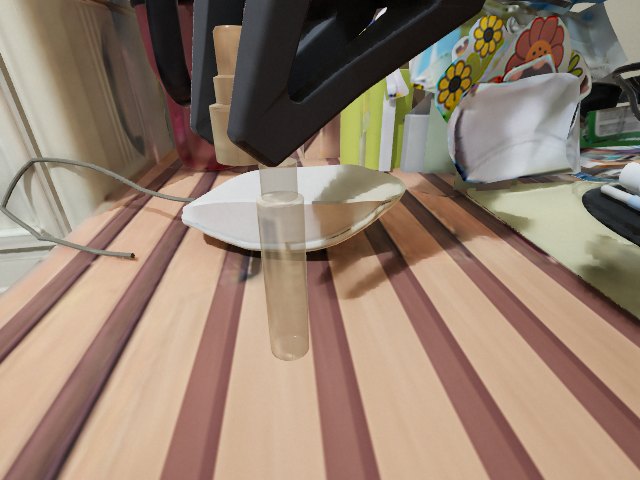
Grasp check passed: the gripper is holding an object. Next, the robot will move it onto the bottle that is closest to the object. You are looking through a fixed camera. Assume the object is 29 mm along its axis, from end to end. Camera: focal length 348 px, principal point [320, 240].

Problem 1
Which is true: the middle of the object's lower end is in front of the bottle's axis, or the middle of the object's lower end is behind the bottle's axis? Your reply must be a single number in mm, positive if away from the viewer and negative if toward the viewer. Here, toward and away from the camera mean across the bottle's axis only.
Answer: -5.0
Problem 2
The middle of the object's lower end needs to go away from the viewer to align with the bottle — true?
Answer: yes
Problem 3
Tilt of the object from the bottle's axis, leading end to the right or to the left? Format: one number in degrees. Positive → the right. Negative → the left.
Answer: 0
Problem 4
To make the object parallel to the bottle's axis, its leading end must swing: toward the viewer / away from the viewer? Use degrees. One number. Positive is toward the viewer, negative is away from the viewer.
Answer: -1
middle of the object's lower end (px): [244, 159]
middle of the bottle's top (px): [277, 161]
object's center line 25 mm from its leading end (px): [233, 47]
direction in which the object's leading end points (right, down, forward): [0.01, 0.90, 0.44]
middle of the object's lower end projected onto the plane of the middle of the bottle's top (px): [245, 168]
